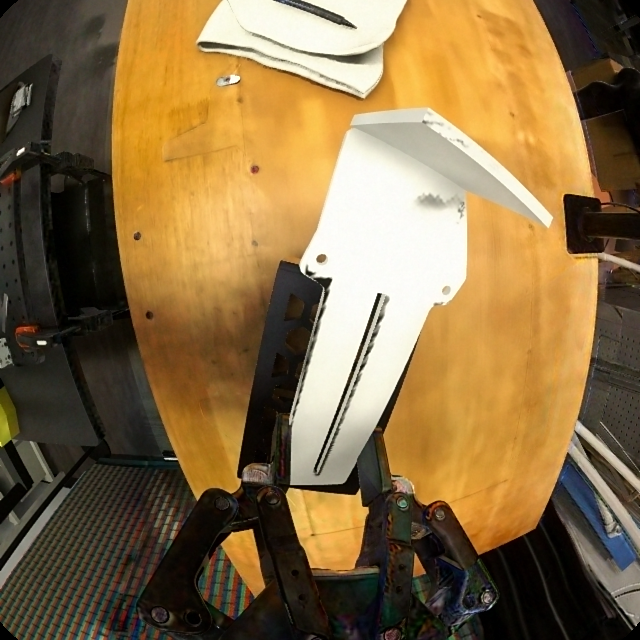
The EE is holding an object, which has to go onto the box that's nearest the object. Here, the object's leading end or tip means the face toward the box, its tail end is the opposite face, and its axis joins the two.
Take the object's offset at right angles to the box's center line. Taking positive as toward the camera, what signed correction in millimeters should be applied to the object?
-31.1 mm
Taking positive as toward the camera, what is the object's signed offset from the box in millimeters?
+31.1 mm
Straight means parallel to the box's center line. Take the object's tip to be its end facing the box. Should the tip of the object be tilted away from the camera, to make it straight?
Yes
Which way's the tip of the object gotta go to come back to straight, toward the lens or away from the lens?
Away
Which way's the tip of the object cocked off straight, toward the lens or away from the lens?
Toward
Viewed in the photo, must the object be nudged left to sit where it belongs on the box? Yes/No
Yes
